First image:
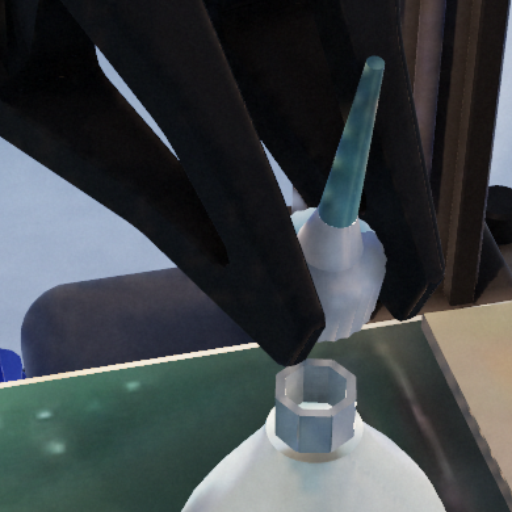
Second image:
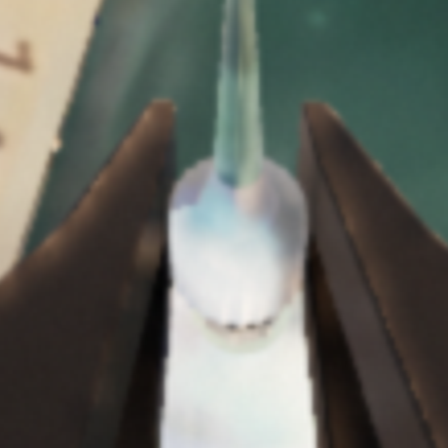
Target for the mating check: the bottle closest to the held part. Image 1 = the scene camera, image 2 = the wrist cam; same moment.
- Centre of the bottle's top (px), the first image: [316, 387]
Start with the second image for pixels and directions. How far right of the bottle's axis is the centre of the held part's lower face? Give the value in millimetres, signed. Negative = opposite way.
-0.7
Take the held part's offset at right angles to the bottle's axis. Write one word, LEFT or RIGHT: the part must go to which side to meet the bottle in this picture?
RIGHT
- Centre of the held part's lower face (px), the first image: [317, 294]
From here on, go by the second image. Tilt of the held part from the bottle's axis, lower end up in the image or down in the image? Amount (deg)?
13.8° down
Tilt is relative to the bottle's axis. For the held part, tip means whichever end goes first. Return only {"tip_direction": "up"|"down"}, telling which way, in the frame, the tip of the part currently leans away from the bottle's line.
{"tip_direction": "down"}
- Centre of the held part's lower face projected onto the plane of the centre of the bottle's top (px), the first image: [314, 378]
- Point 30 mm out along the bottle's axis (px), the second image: [244, 205]
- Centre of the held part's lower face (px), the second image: [237, 258]
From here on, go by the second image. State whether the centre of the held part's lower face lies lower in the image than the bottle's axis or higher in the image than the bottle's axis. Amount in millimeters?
1.6 mm lower
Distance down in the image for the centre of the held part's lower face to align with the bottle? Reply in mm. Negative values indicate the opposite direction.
-1.6
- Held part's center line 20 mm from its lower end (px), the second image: [238, 157]
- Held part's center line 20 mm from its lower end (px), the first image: [340, 205]
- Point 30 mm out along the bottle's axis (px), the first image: [322, 227]
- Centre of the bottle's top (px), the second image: [241, 281]
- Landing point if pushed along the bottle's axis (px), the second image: [236, 294]
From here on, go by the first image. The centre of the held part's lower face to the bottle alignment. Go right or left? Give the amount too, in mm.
0.3 mm right
